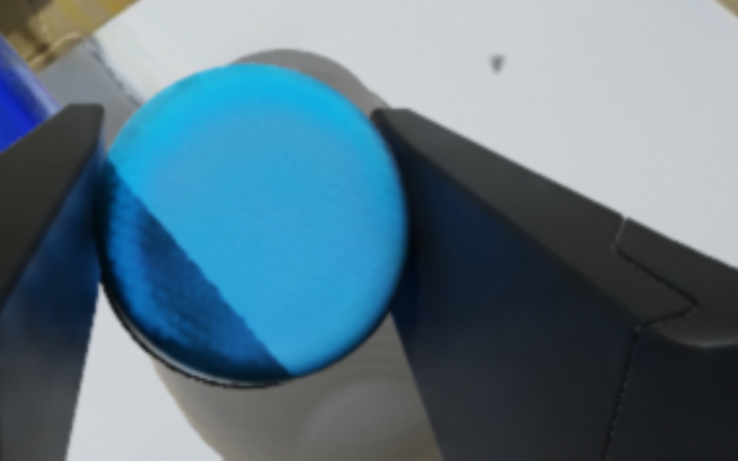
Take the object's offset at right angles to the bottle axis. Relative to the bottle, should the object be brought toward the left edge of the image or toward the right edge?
It should be brought toward the right edge.
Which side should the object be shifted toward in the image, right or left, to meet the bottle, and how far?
Right, 8.1 mm
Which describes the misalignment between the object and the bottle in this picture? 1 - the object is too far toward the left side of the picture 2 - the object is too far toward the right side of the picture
1
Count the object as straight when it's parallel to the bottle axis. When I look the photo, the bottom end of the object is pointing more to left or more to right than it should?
left
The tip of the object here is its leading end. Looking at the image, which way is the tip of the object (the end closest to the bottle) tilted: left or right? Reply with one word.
left
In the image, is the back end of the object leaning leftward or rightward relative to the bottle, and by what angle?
Rightward, 11°
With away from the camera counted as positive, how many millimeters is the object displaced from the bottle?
-14.6 mm
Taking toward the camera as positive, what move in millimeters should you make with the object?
-14.6 mm
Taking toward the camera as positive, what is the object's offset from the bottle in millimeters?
14.6 mm
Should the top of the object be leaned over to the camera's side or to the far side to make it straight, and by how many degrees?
To the far side, 16 degrees.
